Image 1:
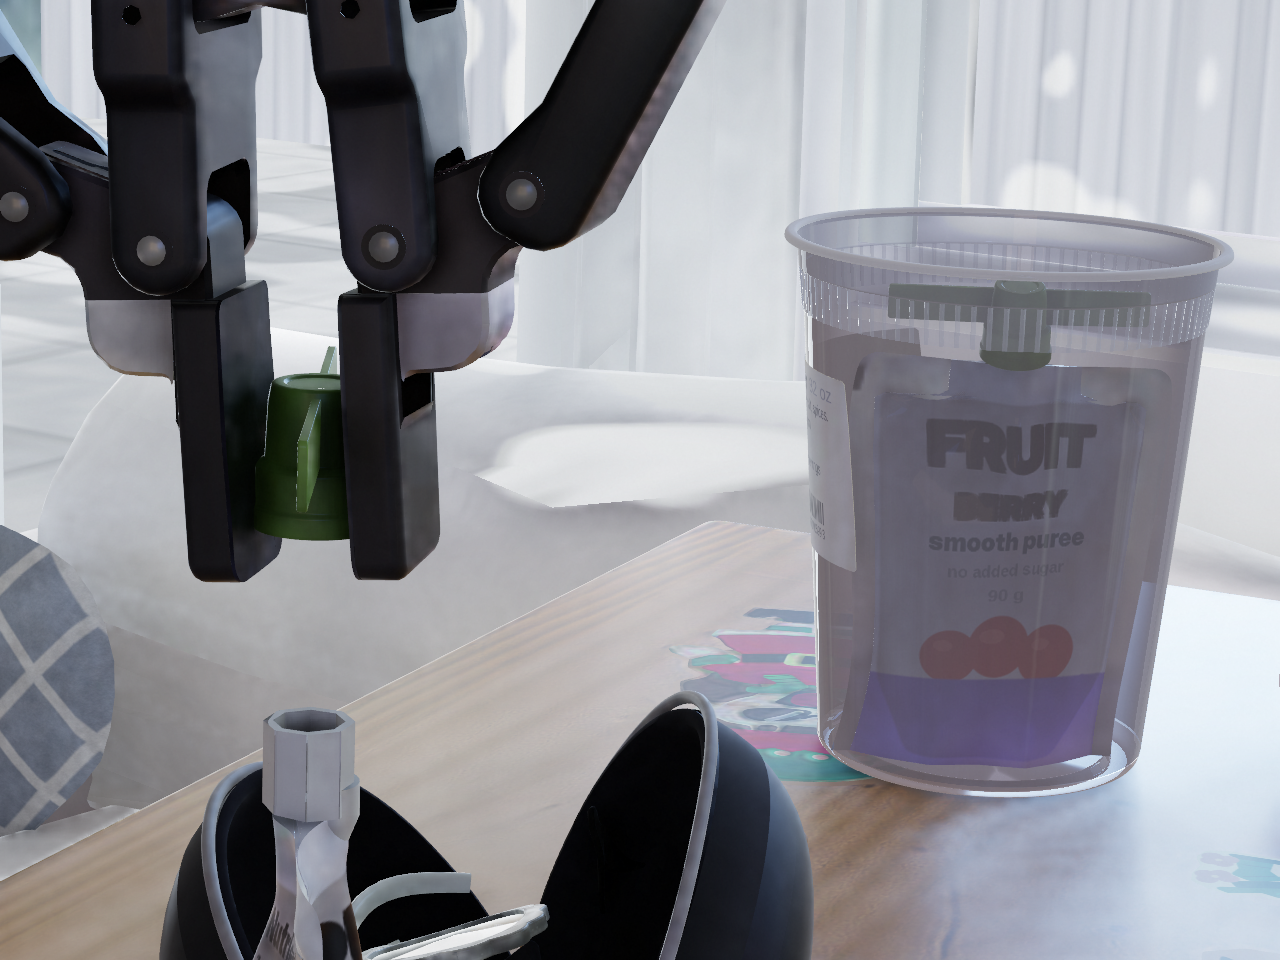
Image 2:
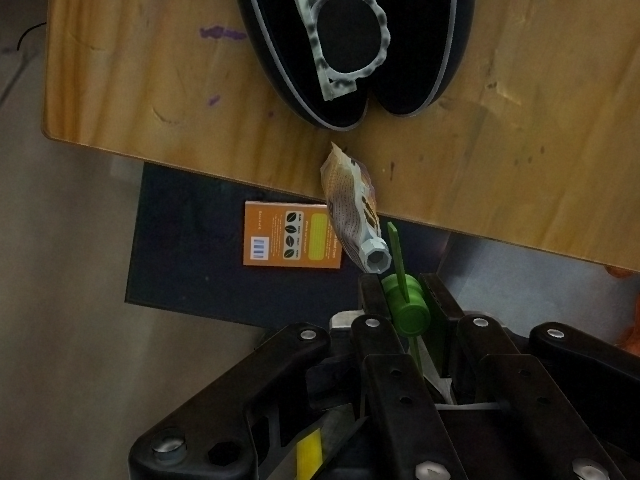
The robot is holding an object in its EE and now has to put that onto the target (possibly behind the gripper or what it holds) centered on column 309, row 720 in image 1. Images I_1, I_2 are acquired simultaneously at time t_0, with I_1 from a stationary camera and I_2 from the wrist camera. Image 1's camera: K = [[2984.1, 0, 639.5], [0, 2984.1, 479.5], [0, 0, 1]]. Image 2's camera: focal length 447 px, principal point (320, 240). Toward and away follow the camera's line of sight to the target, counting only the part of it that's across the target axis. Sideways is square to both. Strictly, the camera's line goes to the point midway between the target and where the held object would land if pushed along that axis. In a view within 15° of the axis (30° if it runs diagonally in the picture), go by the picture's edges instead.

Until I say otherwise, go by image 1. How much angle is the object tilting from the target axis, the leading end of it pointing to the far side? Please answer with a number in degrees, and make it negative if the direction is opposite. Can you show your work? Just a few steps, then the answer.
If it were straight, the object would be seen about 76° from end-on
It's seen about 75° from end-on
Its back end leans 76 - 75 = 1° to the near side, so its leading end points to the far side
So: 1
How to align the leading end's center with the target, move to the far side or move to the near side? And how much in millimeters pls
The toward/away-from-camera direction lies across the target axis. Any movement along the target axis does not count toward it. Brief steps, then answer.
Image 1: leading end at (317, 526), target at (309, 720)
Image 2: leading end at (397, 295), target at (377, 261)
Let g be the gap along the axis, d the offset away from image 1's camera, and s the offset to the right in image 1
s ≈ 0.8 mm
In image 1 it looks 26.1 mm out along the axis: 0.95 g + 0.31 d = 26.1
In image 2 it looks 14.6 mm out along the axis: 0.42 g - 0.88 d + 0.21 s = 14.6
Solving: g = 28.4 mm, d = -2.8 mm
So: 2.8 mm to the far side
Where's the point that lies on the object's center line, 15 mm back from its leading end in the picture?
(319, 417)
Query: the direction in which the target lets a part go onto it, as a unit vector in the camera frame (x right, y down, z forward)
[-0.04, 0.97, 0.23]
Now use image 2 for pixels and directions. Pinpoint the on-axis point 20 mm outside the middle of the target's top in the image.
(388, 279)
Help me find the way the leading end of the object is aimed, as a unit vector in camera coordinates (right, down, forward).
[-0.10, -0.33, 0.94]
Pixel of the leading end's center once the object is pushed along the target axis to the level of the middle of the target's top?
(380, 266)
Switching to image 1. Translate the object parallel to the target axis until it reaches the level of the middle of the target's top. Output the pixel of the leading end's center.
(315, 727)
